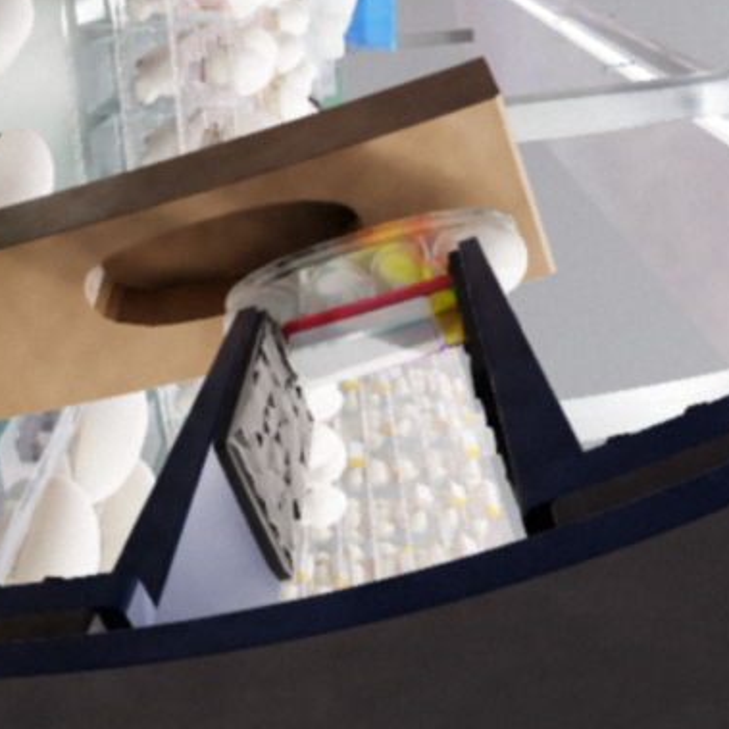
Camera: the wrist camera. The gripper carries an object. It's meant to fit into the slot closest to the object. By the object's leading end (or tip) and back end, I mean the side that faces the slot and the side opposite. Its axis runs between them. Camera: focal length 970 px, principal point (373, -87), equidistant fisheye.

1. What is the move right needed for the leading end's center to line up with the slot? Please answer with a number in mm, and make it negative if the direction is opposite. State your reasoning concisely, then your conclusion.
Leading end at (371, 274), slot at (221, 266)
Gap along the axis ≈ 11.8 mm
Pushed straight in, it lands at (367, 242)
Its miss has a component of 145.9 px right
Scale that way ≈ 4.85 px/mm
Offset = 145.9 / 4.85 = 30.1 mm
So: -30.1
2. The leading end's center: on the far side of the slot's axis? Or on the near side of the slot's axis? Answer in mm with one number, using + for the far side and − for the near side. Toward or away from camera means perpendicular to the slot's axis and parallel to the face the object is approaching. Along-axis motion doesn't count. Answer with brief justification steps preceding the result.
Leading end at (371, 274), slot at (221, 266)
Gap along the axis ≈ 11.8 mm
Pushed straight in, it lands at (367, 242)
Its miss has a component of 27.7 px to the near side
Scale that way ≈ 3.94 px/mm
Offset = 27.7 / 3.94 = 7.0 mm
So: -7.0
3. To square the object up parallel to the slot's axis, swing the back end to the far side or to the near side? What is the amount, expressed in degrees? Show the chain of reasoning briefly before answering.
Leading end at (371, 274)
20 mm back along its center line: (378, 339)
If it were straight, that would be at (378, 337)
The difference has a component of 1.9 px to the far side
At about 4.26 px/mm, that's 1.9 / 4.26 = 0.4 mm
Its back end leans asin(0.4 / 20) = 1° that way, so its leading end points to the near side
So: Near side, 1°
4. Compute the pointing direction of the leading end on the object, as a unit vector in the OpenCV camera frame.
[-0.07, -0.26, 0.96]
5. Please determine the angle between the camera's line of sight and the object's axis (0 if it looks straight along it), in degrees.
37°
